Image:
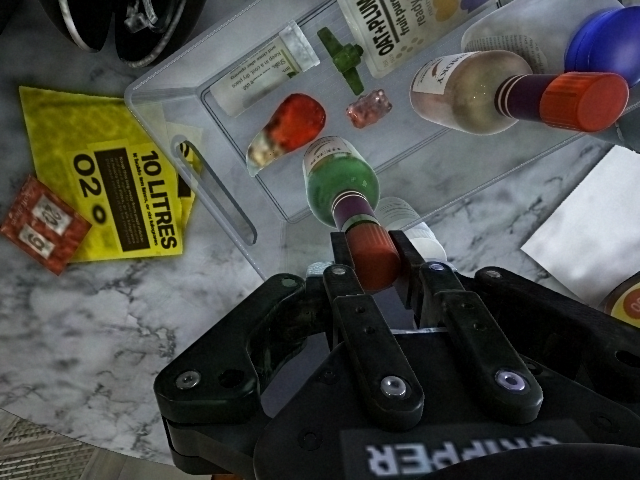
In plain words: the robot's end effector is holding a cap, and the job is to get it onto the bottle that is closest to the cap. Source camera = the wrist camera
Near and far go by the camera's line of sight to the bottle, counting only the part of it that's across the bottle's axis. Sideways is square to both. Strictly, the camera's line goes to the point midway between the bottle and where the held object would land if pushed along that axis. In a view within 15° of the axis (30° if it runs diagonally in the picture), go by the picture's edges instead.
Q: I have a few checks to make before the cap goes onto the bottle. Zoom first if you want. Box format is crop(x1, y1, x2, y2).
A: crop(310, 190, 410, 290)
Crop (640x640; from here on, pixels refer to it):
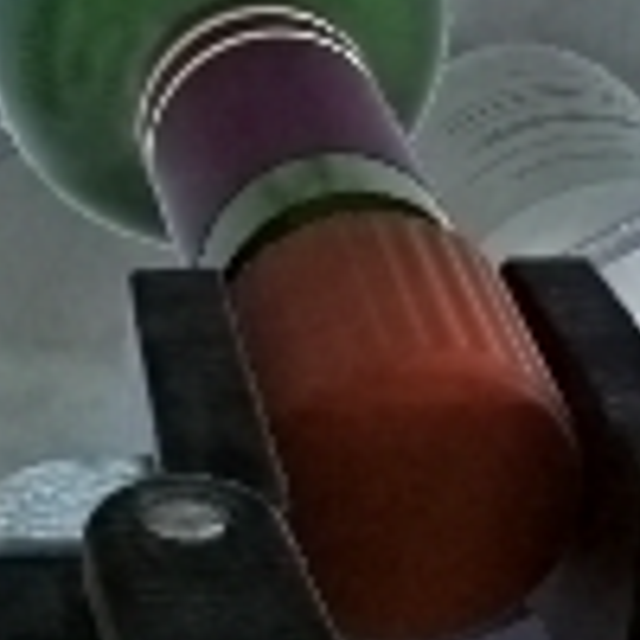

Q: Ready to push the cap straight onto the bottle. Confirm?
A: No. Tilt the cap's rear end 2° right and 3° toward the camera, pivoting on its leading end. Shift the cap 2.0 mm toward the camera. Then push it straight on.
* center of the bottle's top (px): (344, 316)
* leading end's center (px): (359, 353)
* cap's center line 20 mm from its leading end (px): (411, 497)
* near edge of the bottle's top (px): (294, 202)
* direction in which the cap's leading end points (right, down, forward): [-0.06, -0.47, 0.88]
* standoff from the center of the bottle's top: 2.7 mm
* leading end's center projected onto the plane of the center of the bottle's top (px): (352, 337)
